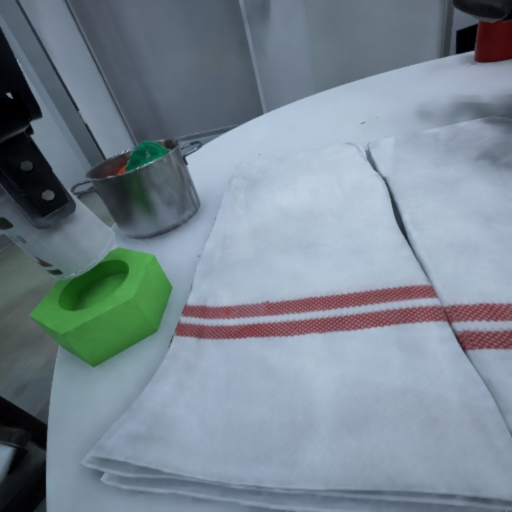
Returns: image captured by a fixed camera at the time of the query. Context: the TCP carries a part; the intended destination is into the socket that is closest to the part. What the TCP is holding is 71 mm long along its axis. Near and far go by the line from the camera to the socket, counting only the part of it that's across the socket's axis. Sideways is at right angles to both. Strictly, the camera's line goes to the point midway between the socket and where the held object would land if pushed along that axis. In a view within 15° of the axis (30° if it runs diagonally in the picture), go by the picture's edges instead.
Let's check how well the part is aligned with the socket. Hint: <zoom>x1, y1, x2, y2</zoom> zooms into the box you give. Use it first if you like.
<zoom>10, 190, 170, 350</zoom>
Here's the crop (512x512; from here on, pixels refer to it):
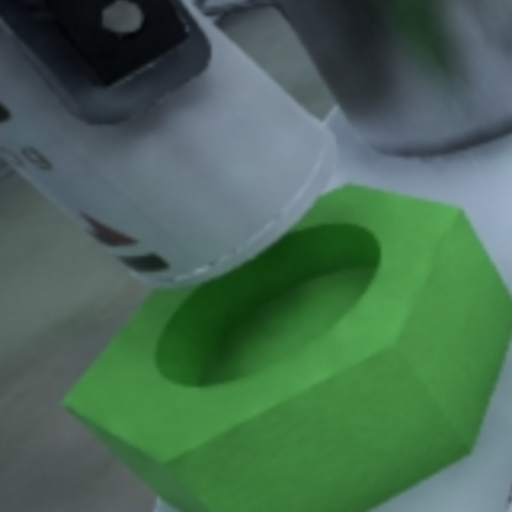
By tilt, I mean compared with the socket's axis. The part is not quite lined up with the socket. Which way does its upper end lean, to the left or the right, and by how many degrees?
To the left, 8°
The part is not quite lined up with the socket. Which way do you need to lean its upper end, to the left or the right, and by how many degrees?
To the right, 8°
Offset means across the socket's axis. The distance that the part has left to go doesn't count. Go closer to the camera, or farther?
Closer.
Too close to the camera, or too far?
Too far.
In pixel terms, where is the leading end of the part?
[238, 201]
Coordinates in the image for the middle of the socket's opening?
[270, 297]
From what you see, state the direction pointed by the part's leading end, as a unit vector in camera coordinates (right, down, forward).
[0.31, 0.68, 0.67]
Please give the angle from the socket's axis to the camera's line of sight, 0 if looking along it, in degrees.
63°
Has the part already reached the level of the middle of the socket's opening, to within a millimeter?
no
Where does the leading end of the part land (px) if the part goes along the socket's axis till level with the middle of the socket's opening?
[287, 267]
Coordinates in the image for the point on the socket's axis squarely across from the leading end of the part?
[218, 229]
